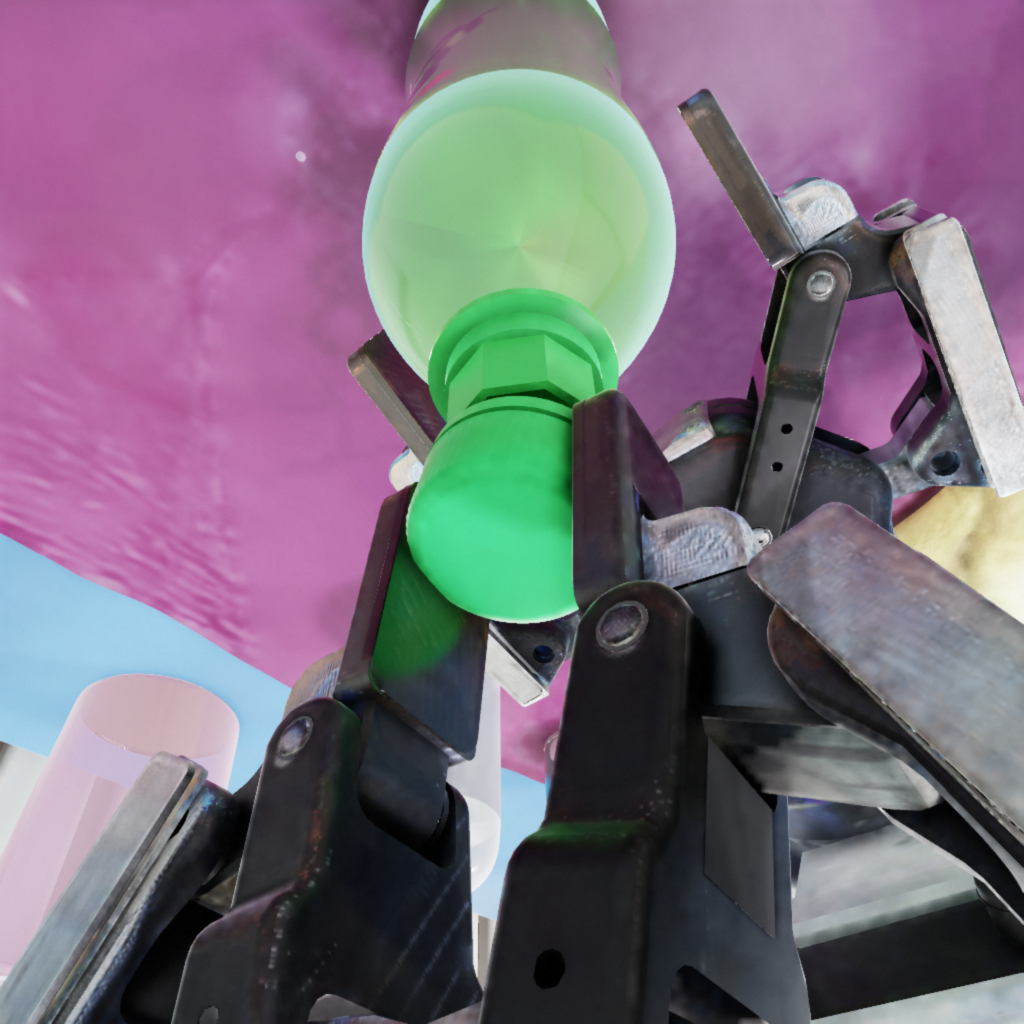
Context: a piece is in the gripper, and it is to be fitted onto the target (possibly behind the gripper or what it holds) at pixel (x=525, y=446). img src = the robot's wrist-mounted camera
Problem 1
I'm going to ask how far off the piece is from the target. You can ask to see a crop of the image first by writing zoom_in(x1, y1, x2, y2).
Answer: zoom_in(370, 320, 650, 600)
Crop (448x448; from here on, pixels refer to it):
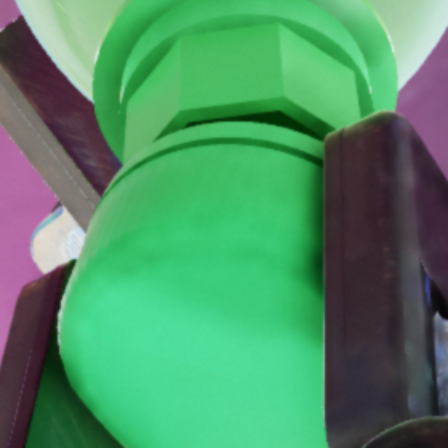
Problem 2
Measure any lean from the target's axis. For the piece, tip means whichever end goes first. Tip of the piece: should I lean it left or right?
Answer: Left.
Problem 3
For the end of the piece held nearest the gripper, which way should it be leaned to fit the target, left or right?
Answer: right
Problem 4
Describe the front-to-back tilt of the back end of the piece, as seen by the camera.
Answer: Leaning toward the camera
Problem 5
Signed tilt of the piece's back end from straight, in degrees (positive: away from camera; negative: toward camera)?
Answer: -6°
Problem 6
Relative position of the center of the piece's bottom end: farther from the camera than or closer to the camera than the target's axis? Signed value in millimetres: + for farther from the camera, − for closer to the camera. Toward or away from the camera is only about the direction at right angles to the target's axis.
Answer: 2.6
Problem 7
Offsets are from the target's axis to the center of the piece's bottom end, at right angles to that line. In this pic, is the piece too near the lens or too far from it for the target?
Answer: Too far
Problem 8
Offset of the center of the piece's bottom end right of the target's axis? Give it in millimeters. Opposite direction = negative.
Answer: -0.3
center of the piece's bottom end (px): x=247, y=259
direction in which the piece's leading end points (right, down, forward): [0.15, -0.61, 0.78]
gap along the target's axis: 5.2 mm
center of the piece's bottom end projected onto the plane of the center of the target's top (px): x=246, y=223
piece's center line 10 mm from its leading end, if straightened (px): x=250, y=335
